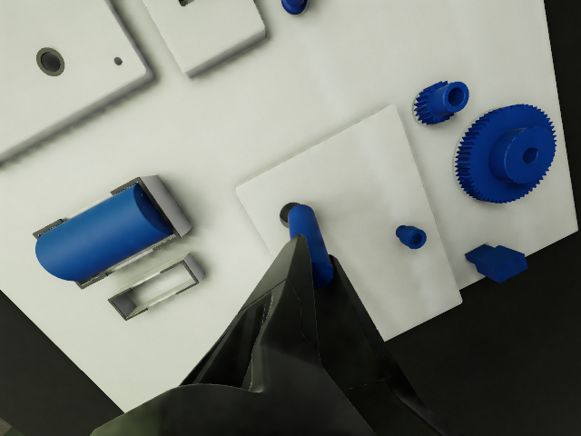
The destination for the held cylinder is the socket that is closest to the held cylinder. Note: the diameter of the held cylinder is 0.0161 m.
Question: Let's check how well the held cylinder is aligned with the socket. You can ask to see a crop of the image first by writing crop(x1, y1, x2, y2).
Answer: crop(260, 180, 370, 290)
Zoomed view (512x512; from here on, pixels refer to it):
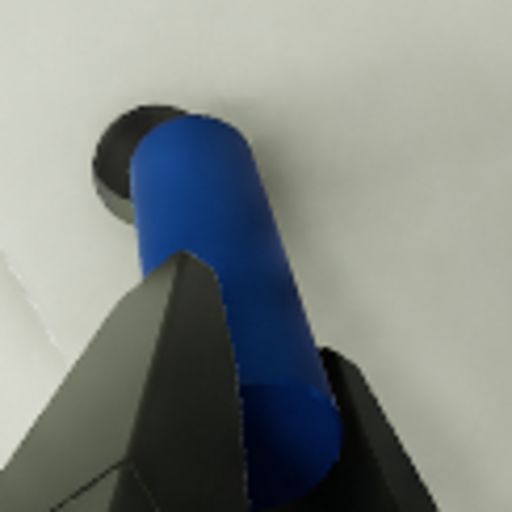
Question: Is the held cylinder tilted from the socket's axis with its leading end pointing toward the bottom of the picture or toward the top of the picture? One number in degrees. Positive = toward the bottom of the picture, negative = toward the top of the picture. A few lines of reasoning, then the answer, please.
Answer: Leading end at (191, 169)
30 mm back along its center line: (223, 314)
If it were straight, that would be at (233, 238)
The difference has a component of 80.0 px toward the bottom of the picture
At about 9.39 px/mm, that's 80.0 / 9.39 = 8.5 mm
Its tail end leans asin(8.5 / 30) = 16° that way, so its leading end points toward the top of the picture
=> -16
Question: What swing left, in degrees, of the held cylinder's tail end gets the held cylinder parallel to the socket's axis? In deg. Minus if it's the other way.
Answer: -1
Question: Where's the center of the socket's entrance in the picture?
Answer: (156, 168)
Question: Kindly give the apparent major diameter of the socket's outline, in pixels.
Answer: 126 px
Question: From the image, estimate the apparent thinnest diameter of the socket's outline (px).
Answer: 121 px
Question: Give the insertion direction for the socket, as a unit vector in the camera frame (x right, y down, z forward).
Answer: [-0.09, -0.24, 0.97]
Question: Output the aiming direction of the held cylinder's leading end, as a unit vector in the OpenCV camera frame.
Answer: [-0.07, -0.50, 0.86]
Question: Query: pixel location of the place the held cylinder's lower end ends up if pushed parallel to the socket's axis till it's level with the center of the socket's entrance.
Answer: (186, 161)
